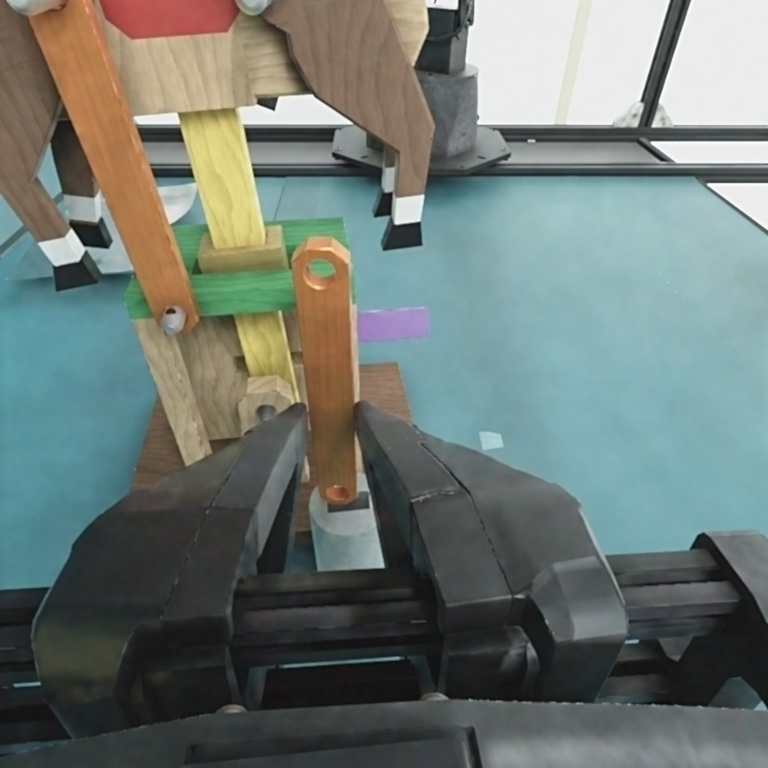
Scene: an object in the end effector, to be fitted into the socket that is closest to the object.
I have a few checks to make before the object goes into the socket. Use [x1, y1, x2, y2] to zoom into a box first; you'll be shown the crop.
[260, 410, 390, 540]
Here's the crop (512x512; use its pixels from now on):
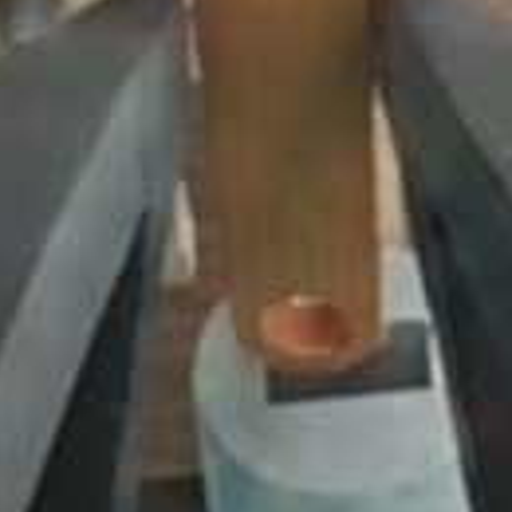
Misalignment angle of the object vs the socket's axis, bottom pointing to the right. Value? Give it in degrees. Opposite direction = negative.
0
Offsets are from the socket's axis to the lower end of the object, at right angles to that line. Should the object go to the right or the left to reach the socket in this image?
The right
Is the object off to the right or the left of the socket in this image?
The left
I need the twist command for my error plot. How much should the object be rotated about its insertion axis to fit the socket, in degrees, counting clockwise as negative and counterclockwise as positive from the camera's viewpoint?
8°
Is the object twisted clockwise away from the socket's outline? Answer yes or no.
Yes
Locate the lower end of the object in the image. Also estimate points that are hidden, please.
(312, 346)
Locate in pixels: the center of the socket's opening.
(345, 361)
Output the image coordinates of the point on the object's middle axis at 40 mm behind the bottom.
(290, 57)
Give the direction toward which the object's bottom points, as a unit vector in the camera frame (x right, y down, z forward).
[-0.01, 0.74, 0.67]
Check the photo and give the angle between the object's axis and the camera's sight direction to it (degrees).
36 degrees
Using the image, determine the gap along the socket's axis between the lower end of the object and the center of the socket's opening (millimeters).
3 mm
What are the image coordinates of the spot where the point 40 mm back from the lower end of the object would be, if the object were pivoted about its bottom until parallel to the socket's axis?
(288, 50)
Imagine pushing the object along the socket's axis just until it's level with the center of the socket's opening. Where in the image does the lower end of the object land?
(314, 366)
